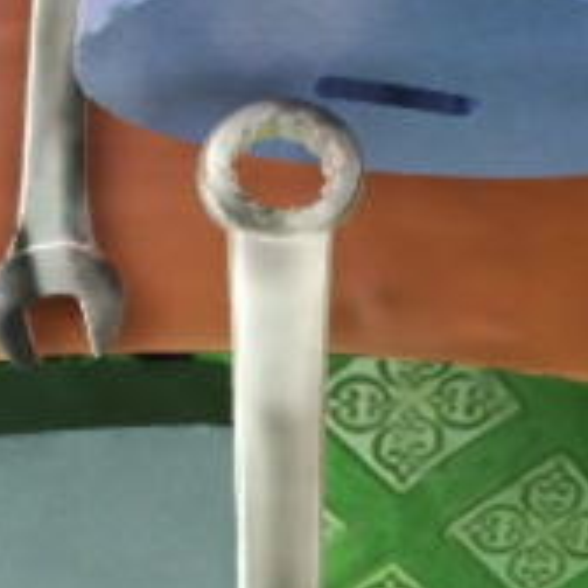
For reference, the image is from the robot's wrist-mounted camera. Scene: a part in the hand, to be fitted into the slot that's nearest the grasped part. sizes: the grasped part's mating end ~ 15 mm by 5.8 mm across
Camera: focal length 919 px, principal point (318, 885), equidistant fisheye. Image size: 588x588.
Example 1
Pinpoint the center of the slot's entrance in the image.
(396, 96)
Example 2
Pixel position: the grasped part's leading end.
(280, 102)
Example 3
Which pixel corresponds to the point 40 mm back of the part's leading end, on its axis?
(282, 503)
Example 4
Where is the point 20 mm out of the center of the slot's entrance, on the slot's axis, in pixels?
(383, 280)
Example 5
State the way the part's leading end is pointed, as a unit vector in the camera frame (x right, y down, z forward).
[0.00, -0.88, -0.47]
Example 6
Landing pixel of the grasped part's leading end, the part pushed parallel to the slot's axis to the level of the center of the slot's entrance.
(283, 75)
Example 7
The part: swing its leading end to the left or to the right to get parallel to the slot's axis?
Right
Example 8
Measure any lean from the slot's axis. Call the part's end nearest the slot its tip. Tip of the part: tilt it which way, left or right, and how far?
4° to the right
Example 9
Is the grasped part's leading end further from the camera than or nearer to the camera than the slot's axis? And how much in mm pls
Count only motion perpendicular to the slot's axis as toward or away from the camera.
Nearer, 4 mm
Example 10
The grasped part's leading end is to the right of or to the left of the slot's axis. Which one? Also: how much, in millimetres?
Left, 11 mm
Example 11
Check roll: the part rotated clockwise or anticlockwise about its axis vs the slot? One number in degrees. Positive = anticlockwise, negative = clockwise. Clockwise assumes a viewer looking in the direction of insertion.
2
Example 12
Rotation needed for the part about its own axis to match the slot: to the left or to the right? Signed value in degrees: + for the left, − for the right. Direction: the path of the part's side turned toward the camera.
-2
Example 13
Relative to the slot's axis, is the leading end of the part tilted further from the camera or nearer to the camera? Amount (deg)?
Further, 1 degree
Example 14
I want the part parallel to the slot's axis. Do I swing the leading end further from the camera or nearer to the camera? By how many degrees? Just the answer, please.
Nearer, 1 degree
